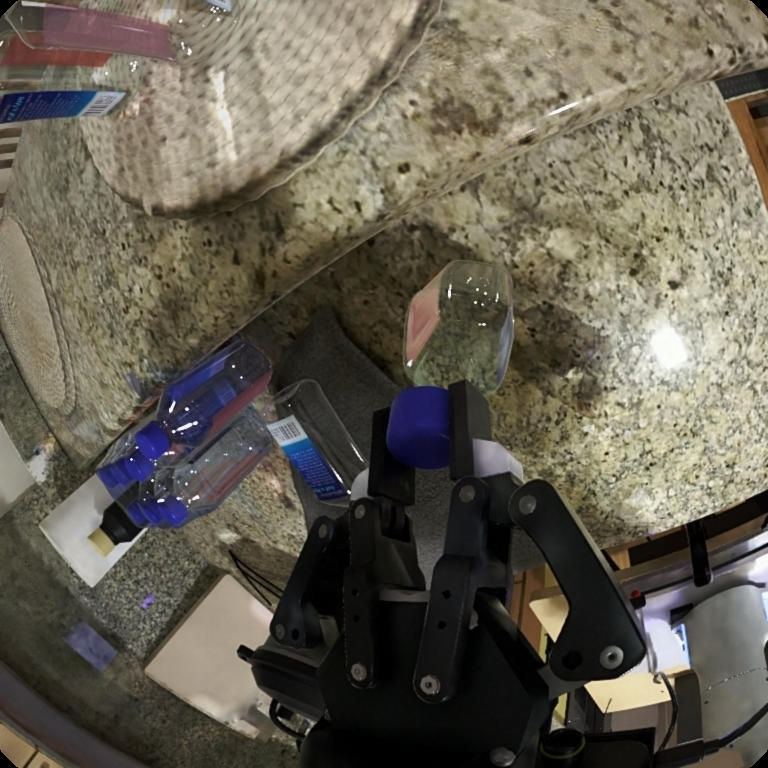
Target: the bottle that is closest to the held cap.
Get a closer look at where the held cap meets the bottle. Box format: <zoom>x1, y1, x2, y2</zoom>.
<zoom>350, 330, 490, 470</zoom>
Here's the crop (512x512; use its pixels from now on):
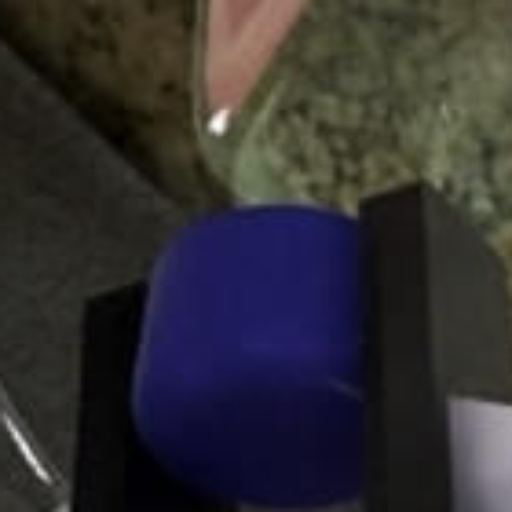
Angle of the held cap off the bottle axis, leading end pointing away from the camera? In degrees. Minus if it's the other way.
-17
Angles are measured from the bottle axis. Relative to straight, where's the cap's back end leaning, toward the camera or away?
It's leaning away from the camera.
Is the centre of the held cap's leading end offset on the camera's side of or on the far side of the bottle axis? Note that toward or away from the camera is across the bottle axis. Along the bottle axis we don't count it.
Far side
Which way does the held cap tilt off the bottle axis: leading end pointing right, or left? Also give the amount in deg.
13° left
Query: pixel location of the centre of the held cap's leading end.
(293,297)
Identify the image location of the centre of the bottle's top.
(333,194)
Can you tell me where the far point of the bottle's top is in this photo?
(299,275)
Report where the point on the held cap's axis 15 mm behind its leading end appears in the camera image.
(280,411)
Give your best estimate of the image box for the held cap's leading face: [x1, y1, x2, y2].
[154, 201, 436, 379]
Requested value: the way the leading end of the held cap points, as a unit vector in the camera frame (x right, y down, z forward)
[0.17, -0.73, 0.66]
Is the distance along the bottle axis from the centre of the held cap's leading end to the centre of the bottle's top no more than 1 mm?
No
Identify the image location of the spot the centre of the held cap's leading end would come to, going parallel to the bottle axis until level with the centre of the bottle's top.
(330,207)
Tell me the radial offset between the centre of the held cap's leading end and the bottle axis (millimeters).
2
